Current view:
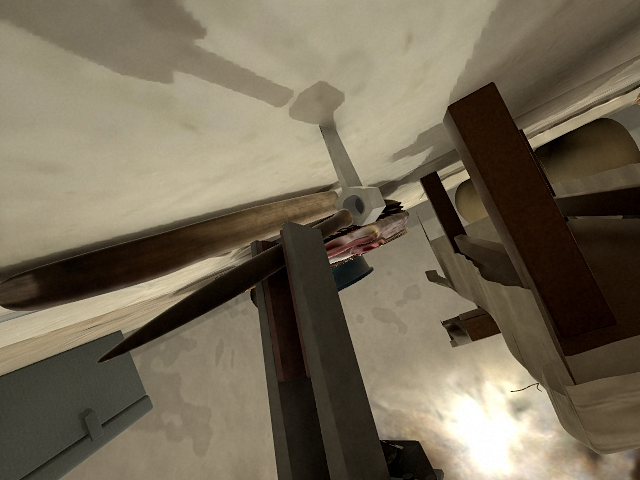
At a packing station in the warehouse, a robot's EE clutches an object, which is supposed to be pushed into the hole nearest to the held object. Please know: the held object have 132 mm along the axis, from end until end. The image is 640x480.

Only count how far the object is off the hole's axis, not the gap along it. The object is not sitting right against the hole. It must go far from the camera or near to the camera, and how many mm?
Near to the camera, by 3 mm.

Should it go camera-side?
Yes.

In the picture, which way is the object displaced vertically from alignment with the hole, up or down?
Down

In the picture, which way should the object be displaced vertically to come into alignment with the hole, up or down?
Up

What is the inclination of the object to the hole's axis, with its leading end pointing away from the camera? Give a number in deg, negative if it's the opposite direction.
+2

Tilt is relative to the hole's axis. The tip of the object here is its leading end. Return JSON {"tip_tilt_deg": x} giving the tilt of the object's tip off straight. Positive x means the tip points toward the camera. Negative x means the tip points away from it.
{"tip_tilt_deg": -2}

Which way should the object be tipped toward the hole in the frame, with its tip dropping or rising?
dropping

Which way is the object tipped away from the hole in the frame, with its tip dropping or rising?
rising
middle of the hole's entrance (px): (353, 206)
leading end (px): (345, 217)
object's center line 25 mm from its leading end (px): (326, 228)
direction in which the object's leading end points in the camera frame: [0.47, -0.30, 0.83]
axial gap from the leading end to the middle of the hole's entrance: 8 mm
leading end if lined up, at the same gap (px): (347, 207)
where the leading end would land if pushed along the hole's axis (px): (350, 216)
